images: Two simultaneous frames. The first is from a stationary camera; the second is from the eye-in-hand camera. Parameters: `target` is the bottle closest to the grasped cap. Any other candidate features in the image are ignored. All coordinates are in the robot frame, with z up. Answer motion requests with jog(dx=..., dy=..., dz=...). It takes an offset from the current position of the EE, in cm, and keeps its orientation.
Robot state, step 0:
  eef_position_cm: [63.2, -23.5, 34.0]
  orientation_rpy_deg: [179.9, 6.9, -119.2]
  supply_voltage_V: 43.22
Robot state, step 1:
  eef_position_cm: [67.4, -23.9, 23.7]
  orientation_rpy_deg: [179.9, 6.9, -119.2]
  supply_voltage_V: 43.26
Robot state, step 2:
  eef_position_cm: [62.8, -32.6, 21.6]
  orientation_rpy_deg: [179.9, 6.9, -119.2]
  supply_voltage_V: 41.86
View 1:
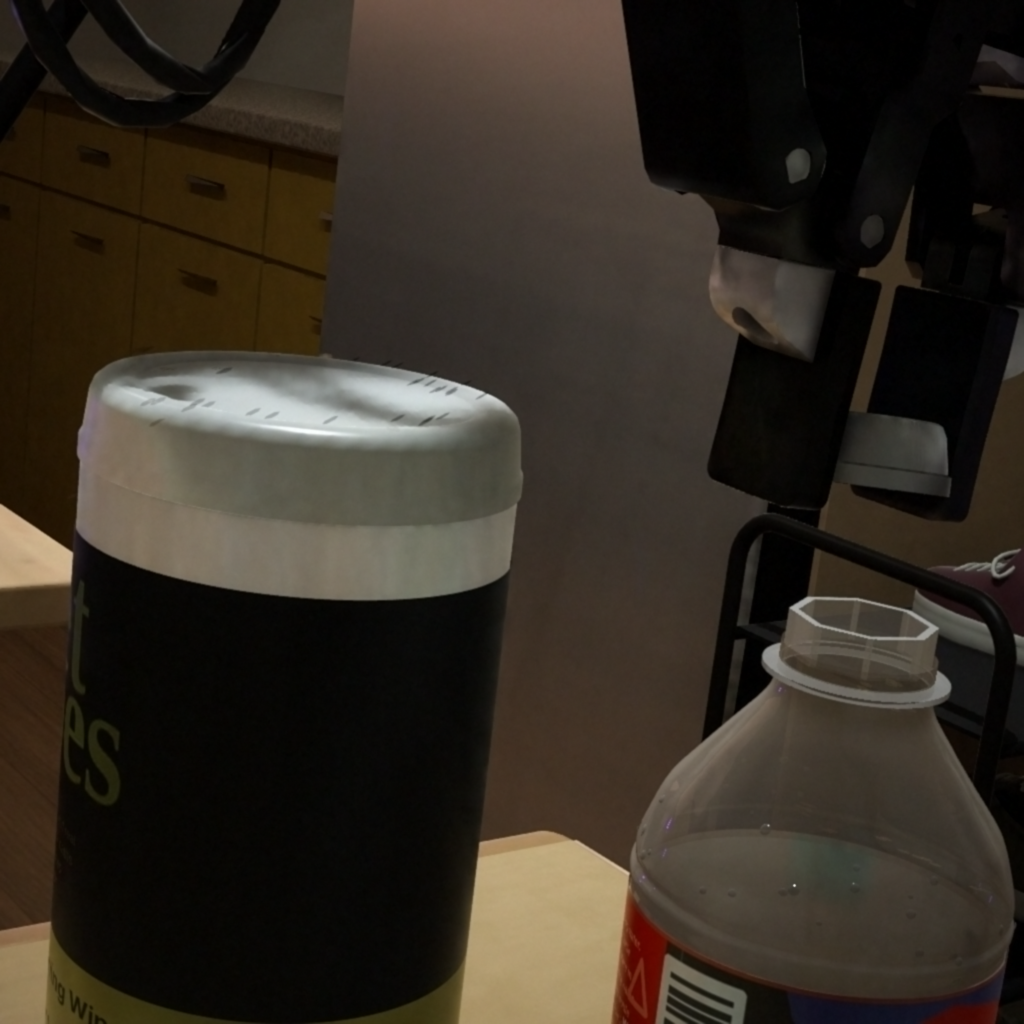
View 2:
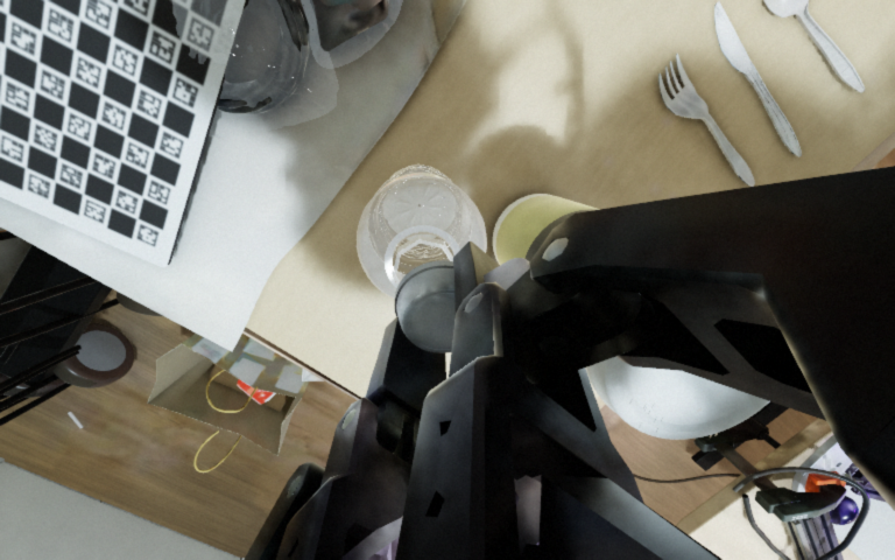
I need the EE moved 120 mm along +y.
jog(dx=0.0, dy=12.0, dz=0.0)
